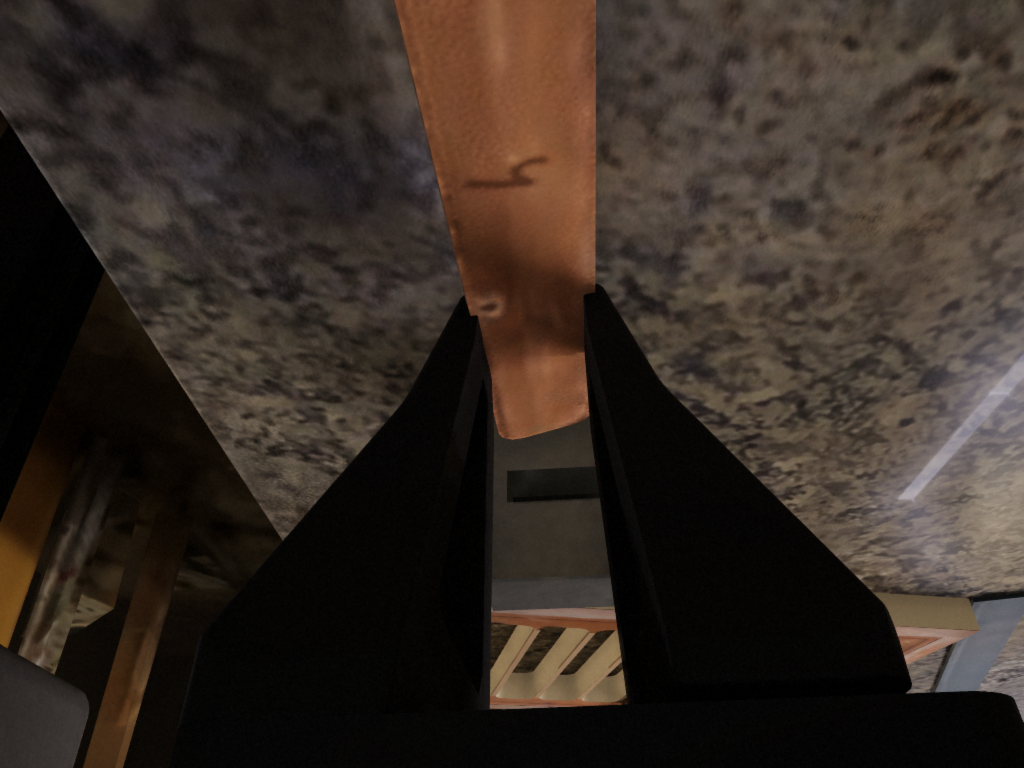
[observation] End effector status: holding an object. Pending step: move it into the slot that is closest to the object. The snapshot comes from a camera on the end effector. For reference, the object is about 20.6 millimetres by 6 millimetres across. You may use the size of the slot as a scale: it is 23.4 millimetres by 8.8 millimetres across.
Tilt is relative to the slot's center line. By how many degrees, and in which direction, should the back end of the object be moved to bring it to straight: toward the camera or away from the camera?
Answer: 5°, away from the camera
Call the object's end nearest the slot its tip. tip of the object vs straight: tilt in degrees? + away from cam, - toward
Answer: +5°
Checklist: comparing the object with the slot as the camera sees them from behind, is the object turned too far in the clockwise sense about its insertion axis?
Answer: No
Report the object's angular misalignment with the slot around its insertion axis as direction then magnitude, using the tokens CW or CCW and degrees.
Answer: CCW 14
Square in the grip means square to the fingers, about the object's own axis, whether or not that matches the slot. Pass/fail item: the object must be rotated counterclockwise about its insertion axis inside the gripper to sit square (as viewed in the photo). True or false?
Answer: False
